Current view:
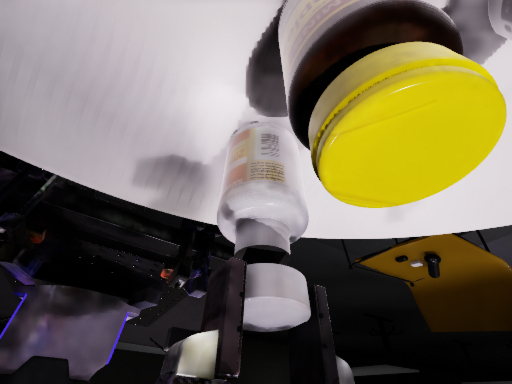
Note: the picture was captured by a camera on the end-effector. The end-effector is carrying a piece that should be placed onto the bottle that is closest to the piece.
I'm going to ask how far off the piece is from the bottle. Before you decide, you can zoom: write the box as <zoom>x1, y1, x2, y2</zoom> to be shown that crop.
<zoom>180, 210, 320, 350</zoom>
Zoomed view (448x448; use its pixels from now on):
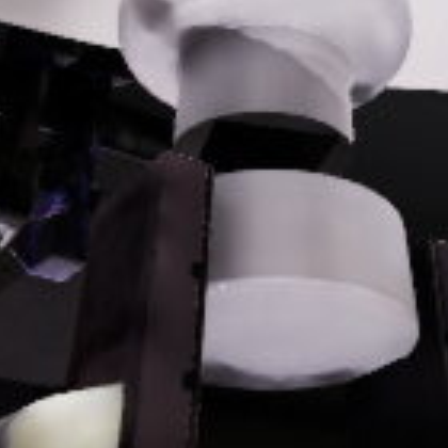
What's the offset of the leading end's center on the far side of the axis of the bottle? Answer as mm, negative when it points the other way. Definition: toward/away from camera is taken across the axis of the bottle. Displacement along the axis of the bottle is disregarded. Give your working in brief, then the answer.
Leading end at (270,239), bottle at (263,156)
Gap along the axis ≈ 16.5 mm
Pushed straight on, it lands at (270,136)
Its miss has a component of 19.4 px nearer to the camera
Scale that way ≈ 2.76 px/mm
Offset = 19.4 / 2.76 = 7.0 mm
Answer: -7.0
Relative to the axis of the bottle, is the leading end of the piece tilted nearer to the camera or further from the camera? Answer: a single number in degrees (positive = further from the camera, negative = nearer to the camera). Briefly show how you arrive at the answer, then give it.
Leading end at (270,239)
10 mm back along its center line: (271,308)
If it were straight, that would be at (270,311)
The difference has a component of 2.1 px nearer to the camera
At about 2.14 px/mm, that's 2.1 / 2.14 = 1.0 mm
Its back end leans asin(1.0 / 10) = 6° that way, so its leading end points further from the camera
Answer: 6
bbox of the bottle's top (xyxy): [173, 111, 353, 193]
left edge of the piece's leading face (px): (139,239)
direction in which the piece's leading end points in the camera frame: [0.01, -0.68, 0.73]
